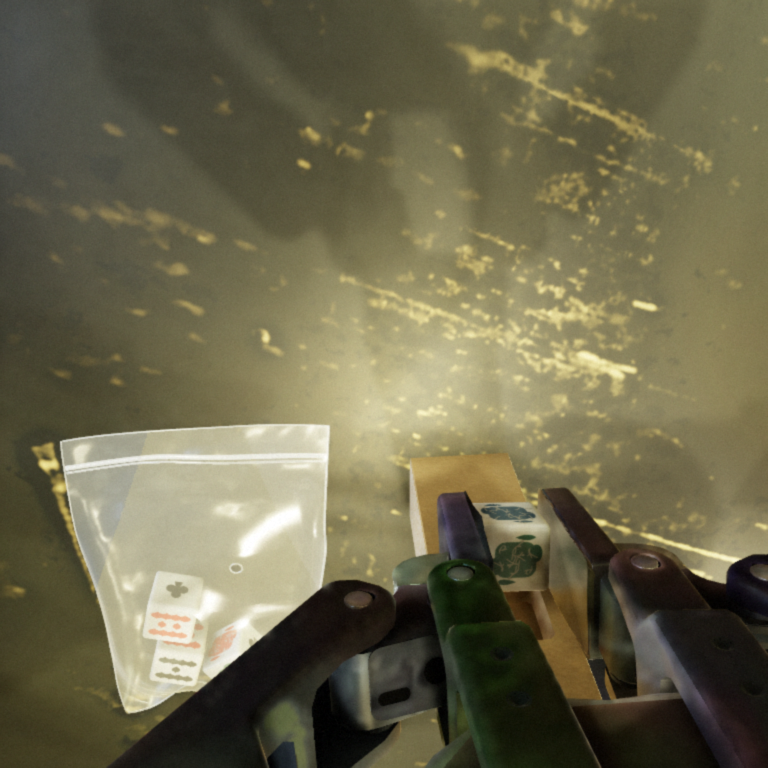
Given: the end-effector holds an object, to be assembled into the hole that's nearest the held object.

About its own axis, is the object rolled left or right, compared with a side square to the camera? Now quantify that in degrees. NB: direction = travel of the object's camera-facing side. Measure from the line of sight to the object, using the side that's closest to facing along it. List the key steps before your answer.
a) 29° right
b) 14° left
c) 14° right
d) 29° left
Across its leading end, its midline runs from (472, 578) to (540, 576)
Square to the camera, that would run from (472, 574) to (541, 580)
So it's rolled about 14° right
Final answer: c
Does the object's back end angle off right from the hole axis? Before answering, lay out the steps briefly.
Leading end at (506, 577)
10 mm back along its center line: (508, 537)
If it were straight, that would be at (509, 544)
The difference has a component of 2.0 px left
At about 4.43 px/mm, that's 2.0 / 4.43 = 0.5 mm
Its back end leans asin(0.5 / 10) = 3° that way, so its leading end points right
Final answer: no
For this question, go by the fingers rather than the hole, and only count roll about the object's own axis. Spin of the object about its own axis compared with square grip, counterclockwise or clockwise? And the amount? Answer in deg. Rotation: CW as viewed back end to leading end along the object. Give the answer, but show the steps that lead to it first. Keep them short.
Across its leading end, its midline runs from (472, 578) to (540, 576)
Square in the fingers, that would run from (472, 577) to (540, 577)
So it's rolled about 2° counterclockwise
Final answer: 2° counterclockwise
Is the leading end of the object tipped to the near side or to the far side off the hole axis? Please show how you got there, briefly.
If it were straight, the object would be seen about 46° from end-on
It's seen about 65° from end-on
Its back end leans 65 - 46 = 19° to the far side, so its leading end points to the near side
Final answer: near side
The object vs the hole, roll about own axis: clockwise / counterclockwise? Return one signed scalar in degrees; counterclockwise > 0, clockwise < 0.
0
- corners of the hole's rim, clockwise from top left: (453, 579), (534, 574), (556, 638), (467, 644)
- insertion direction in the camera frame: [0.02, 0.87, 0.49]
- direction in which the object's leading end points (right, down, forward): [-0.01, 0.98, 0.18]
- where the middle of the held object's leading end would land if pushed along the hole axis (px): (504, 601)
